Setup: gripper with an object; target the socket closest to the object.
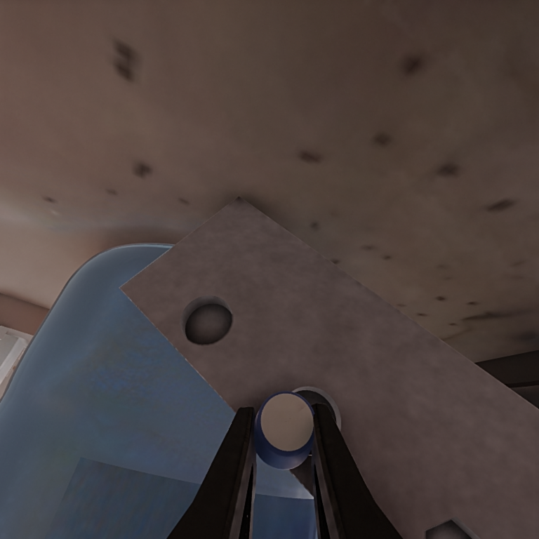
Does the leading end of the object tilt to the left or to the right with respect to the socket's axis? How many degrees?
Left, 4°
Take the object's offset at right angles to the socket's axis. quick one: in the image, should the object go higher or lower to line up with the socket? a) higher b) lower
a
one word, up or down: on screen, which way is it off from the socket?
down
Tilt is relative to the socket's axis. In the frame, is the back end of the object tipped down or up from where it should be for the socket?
up
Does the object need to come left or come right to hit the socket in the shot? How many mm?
Right, 11.0 mm
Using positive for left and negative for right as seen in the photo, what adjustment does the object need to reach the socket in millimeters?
-11.0 mm
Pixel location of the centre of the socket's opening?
(309, 419)
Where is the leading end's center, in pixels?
(282, 433)
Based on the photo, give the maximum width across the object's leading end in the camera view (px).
69 px
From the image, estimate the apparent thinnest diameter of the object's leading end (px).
61 px
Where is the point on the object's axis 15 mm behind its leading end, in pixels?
(287, 421)
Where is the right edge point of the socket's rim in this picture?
(341, 419)
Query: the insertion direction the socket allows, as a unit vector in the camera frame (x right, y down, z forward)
[0.01, 0.51, 0.86]
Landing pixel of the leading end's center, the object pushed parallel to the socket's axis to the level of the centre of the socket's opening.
(281, 435)
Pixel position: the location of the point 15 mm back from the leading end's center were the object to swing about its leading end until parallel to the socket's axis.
(284, 431)
